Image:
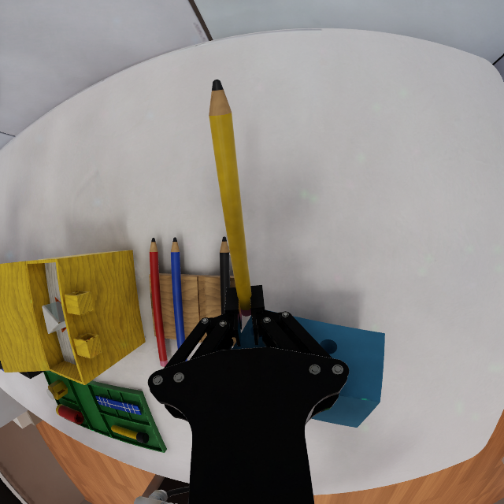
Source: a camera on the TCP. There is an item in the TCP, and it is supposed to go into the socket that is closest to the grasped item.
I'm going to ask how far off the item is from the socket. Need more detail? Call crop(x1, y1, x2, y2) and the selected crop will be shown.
crop(190, 260, 290, 360)
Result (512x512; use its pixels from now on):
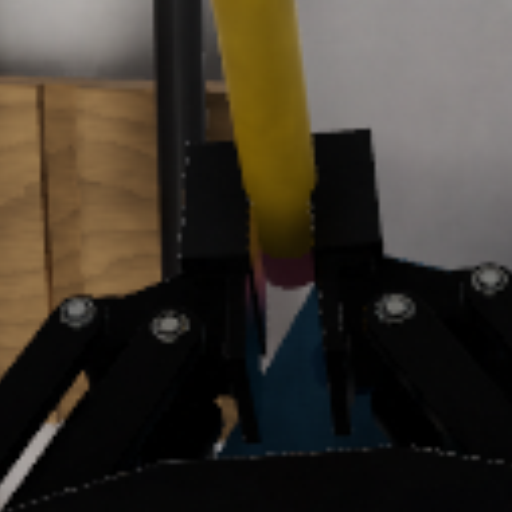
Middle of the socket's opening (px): [354, 361]
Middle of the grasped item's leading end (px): [292, 264]
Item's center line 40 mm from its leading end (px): [259, 39]
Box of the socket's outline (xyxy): [310, 327, 398, 396]
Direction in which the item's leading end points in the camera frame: [0.07, 0.75, 0.65]
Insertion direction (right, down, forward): [0.08, 0.84, 0.54]
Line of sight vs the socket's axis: 39 degrees
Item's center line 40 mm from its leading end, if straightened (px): [257, 5]
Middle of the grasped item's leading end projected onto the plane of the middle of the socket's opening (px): [304, 348]
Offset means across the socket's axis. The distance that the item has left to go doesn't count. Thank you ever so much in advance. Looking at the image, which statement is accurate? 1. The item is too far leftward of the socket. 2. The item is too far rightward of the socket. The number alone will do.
1
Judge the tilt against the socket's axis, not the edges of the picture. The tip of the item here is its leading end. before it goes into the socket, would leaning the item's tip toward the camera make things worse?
no
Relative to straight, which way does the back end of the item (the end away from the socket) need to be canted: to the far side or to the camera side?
Far side
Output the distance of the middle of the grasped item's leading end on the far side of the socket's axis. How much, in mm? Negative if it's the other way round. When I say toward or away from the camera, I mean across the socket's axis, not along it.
3.2
